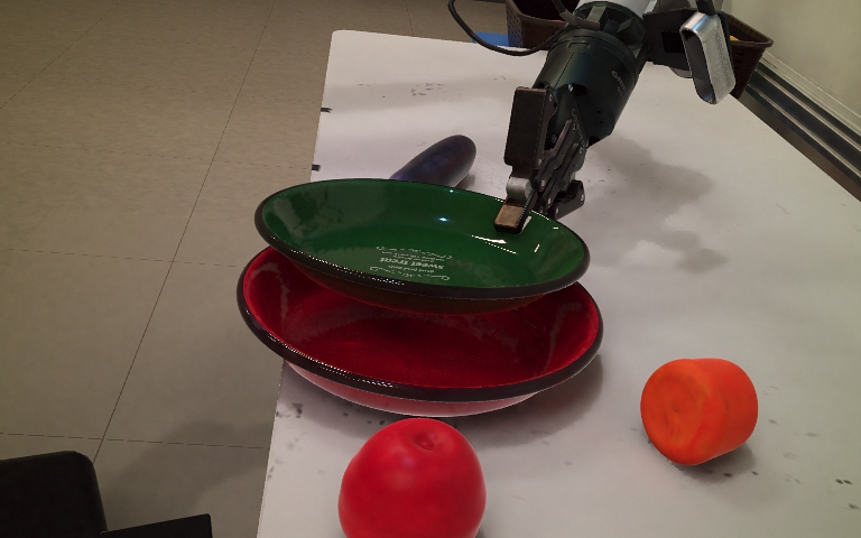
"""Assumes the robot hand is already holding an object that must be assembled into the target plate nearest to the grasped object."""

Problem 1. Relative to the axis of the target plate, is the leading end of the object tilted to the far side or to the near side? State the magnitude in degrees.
5° to the near side
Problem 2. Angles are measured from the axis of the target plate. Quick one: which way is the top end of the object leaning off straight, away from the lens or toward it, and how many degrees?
Away from the lens, 5°
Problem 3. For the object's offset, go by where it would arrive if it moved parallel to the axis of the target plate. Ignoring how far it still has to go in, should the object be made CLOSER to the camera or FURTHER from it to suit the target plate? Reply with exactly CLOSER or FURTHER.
CLOSER
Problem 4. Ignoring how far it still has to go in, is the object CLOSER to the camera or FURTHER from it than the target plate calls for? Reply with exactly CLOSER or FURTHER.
FURTHER
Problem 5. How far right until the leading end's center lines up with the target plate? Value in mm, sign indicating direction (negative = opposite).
5
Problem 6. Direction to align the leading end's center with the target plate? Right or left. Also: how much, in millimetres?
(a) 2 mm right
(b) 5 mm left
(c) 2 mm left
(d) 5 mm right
d
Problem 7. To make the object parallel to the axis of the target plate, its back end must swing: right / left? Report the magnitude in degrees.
1° left
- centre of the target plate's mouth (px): [422, 293]
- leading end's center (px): [418, 269]
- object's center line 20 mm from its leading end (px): [422, 242]
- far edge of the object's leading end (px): [423, 232]
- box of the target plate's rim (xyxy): [250, 224, 592, 385]
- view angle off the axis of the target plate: 64°
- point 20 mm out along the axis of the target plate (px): [426, 266]
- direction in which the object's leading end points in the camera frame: [-0.13, 0.93, 0.34]
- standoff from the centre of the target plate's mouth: 10 mm
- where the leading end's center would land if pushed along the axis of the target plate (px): [417, 282]
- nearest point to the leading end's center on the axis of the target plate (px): [424, 279]
